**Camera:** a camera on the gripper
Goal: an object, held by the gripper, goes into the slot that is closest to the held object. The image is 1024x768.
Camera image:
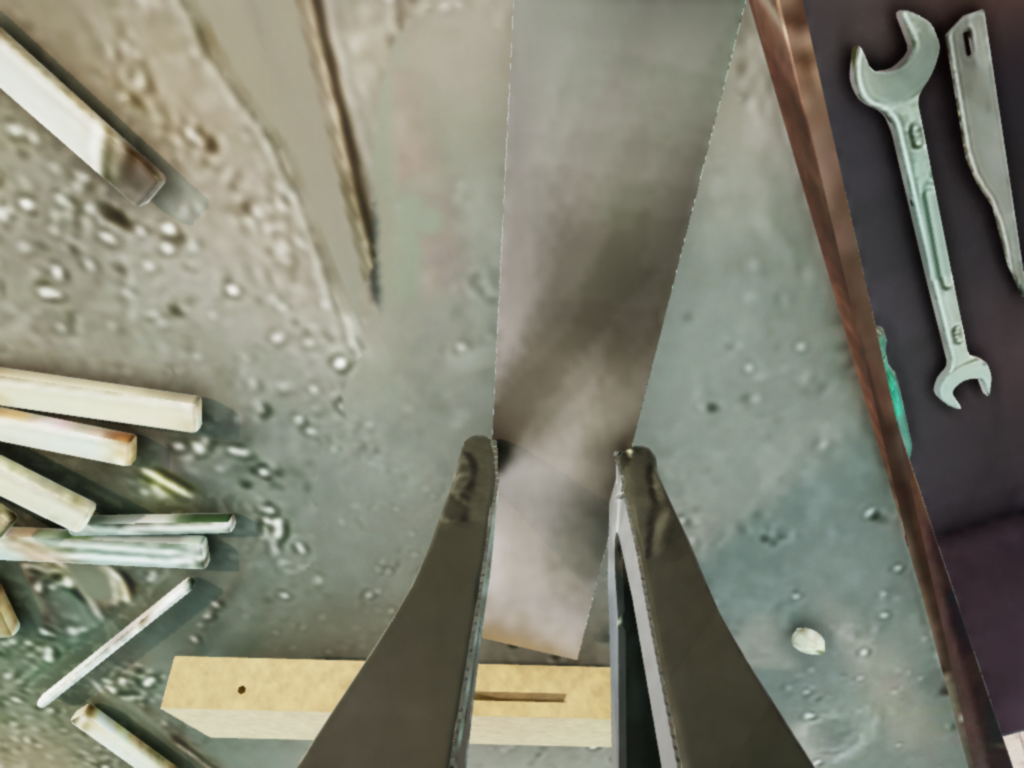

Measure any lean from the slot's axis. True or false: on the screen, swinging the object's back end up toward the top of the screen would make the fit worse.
True

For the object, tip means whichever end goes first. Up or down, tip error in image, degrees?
Down 10°

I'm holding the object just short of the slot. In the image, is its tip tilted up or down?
Down

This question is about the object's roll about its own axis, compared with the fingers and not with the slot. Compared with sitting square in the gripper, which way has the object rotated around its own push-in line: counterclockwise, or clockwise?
It has rotated clockwise, by 9 degrees.

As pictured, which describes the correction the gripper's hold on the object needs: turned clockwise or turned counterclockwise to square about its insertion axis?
It needs to be turned counterclockwise.

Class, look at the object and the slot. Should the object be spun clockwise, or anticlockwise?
anticlockwise

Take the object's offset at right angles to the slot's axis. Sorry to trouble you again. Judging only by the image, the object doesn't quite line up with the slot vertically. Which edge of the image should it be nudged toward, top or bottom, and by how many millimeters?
Bottom, 9.2 mm

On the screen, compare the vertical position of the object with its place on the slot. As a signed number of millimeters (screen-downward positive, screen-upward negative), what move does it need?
+9.2 mm

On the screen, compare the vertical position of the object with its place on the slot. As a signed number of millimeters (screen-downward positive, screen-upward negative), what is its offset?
-9.2 mm

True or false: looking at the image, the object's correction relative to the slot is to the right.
False

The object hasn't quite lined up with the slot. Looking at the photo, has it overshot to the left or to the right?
It has overshot to the right.

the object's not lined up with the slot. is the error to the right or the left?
to the right
